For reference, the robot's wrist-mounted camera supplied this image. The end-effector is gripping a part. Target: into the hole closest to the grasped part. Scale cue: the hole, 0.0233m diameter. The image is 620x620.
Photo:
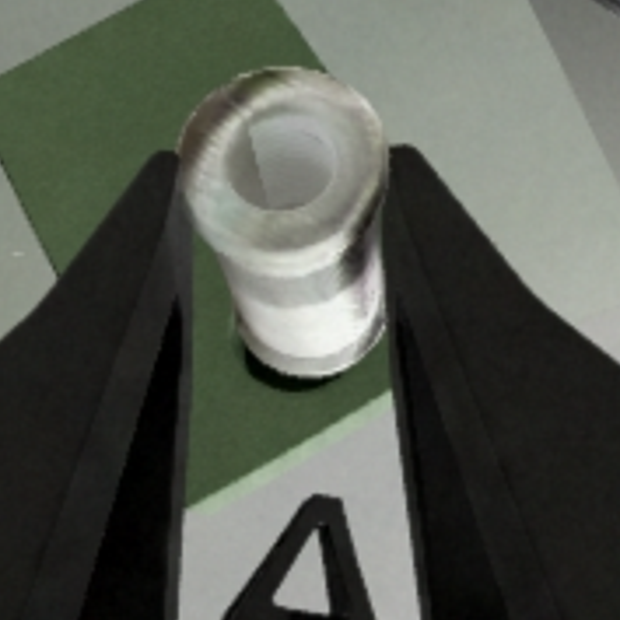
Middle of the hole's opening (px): (295, 327)
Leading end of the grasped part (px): (311, 304)
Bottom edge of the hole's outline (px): (295, 392)
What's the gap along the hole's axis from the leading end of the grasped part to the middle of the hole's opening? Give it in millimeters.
Hard to tell when looking along the axis: about 33 to 53 mm. A look from the side would help.
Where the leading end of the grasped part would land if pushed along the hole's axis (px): (324, 351)
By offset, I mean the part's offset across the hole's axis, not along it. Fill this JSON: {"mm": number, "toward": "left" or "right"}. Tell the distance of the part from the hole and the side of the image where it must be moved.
{"mm": 4.9, "toward": "left"}
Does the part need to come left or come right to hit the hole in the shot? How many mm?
Left, 4.9 mm
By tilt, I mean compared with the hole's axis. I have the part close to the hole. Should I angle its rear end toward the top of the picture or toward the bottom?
Bottom
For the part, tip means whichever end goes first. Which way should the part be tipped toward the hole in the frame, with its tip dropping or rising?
rising
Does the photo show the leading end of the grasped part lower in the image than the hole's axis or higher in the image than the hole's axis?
Lower
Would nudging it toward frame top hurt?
No
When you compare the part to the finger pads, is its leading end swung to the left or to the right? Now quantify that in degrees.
Right, 4.3 degrees
